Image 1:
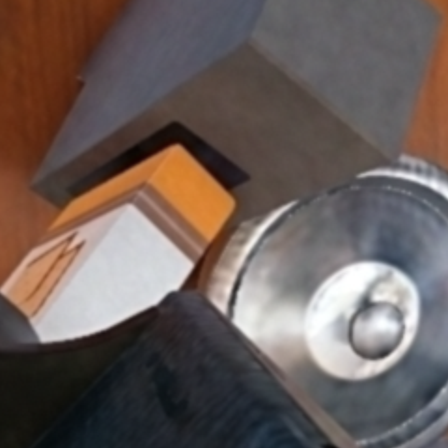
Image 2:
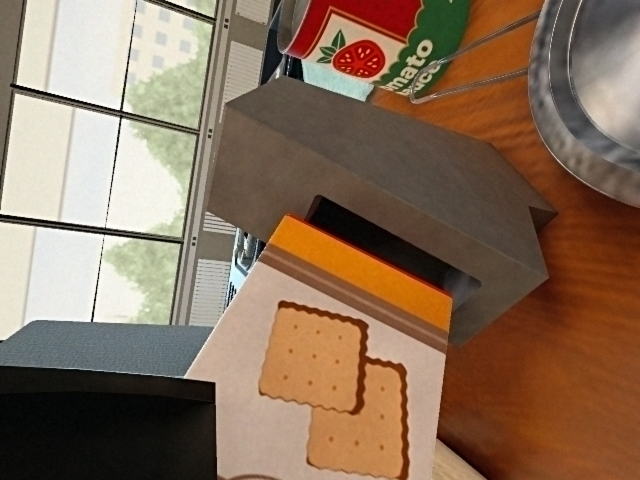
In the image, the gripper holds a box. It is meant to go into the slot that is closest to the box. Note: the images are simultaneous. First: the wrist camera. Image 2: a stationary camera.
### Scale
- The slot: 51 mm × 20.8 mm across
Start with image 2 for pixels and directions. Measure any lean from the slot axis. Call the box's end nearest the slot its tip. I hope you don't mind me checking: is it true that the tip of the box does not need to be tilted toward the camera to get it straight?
Yes

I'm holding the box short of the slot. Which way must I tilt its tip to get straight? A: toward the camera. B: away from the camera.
B

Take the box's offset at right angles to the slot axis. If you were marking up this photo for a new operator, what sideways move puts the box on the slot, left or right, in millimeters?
Right, 5.5 mm
